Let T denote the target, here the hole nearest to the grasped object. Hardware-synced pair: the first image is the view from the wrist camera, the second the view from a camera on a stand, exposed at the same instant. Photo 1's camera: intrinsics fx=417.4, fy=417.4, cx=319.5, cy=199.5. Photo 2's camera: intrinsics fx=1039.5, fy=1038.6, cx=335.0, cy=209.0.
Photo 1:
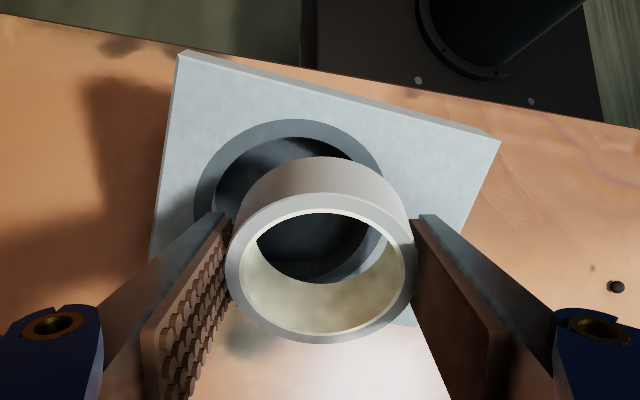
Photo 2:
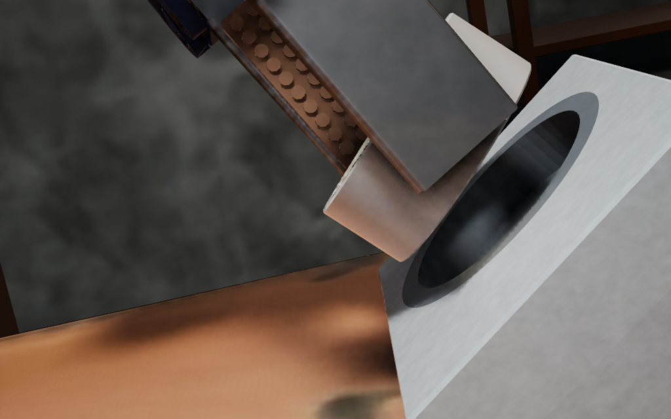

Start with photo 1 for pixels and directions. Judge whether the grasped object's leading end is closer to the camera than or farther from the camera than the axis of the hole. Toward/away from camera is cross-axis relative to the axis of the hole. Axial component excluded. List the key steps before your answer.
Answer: Photo 1: leading end at (321, 232), hole at (293, 214)
Photo 2: leading end at (464, 163), hole at (495, 198)
Let g be the gap along the axis, d the offset away from photo 1's camera, and s the offset to the right in photo 1
s ≈ 6.6 mm
In photo 1 it looks 6.1 mm out along the axis: 0.44 g + 0.89 d - 0.05 s = 6.1
In photo 2 it looks 9.0 mm out along the axis: 0.97 g - 0.1 d - 0.23 s = 9.0
Solving: g = 11.0 mm, d = 1.8 mm
So: farther
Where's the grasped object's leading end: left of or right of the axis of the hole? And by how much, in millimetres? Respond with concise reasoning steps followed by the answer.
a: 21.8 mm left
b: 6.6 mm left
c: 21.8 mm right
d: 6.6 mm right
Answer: Leading end at (321, 232), hole at (293, 214)
Gap along the axis ≈ 11.0 mm
Pushed straight in, it lands at (316, 215)
Its miss has a component of 22.5 px right
Scale that way ≈ 3.41 px/mm
Offset = 22.5 / 3.41 = 6.6 mm
So: d
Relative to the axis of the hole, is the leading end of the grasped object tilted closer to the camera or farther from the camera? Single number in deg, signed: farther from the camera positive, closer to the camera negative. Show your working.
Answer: If it were straight, the grasped object would be seen about 30° from end-on
It's seen about 35° from end-on
Its rear end leans 35 - 30 = 5° farther from the camera, so its leading end points closer to the camera
So: -5
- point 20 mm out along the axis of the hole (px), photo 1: (299, 250)
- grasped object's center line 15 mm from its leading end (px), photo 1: (322, 269)
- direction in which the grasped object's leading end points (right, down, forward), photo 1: [0.00, -0.51, 0.86]
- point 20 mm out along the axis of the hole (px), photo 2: (422, 134)
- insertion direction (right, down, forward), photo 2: [0.76, 0.64, 0.14]
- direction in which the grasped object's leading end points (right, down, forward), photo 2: [0.84, 0.54, 0.03]
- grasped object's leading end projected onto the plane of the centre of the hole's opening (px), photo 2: (505, 199)
